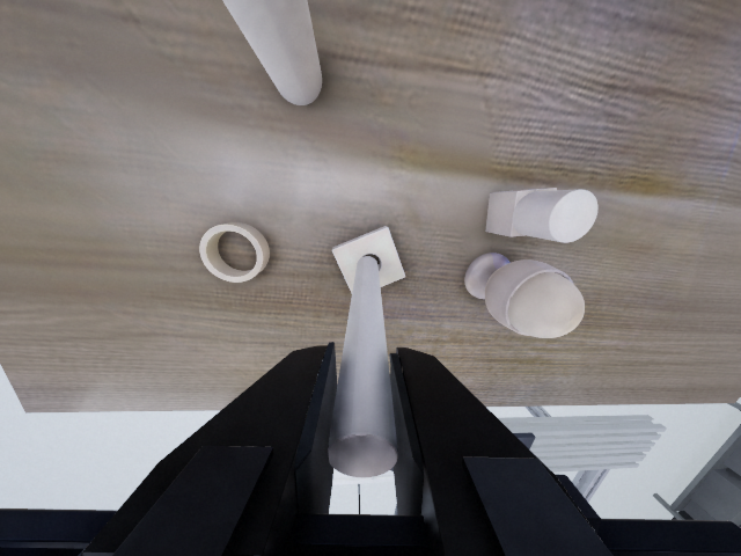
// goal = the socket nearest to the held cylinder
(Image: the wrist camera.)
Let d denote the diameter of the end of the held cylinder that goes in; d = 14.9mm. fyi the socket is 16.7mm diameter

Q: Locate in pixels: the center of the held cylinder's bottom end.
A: (367, 266)

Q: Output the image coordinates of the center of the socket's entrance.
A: (370, 264)

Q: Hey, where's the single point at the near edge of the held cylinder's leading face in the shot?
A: (363, 256)

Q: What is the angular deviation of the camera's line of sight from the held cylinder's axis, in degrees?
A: 20 degrees

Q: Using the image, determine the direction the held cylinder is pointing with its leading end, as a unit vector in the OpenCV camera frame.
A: [0.01, -0.39, 0.92]

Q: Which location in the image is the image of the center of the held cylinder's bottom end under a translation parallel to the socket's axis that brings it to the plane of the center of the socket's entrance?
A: (365, 260)

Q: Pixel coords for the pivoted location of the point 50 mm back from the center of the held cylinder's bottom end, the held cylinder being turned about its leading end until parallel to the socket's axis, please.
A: (377, 295)

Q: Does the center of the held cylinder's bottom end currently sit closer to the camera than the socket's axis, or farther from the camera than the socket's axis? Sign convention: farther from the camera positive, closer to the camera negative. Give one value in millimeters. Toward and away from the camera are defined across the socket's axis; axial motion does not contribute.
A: -5

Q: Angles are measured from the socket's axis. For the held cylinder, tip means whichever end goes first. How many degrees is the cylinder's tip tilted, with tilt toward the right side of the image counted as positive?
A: 7°

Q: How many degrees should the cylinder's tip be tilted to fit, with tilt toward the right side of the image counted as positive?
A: -7°

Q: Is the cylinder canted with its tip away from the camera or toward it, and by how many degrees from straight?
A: Tip toward the camera, 2°

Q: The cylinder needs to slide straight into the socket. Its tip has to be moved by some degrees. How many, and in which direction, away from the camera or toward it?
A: 2 degrees, away from the camera.
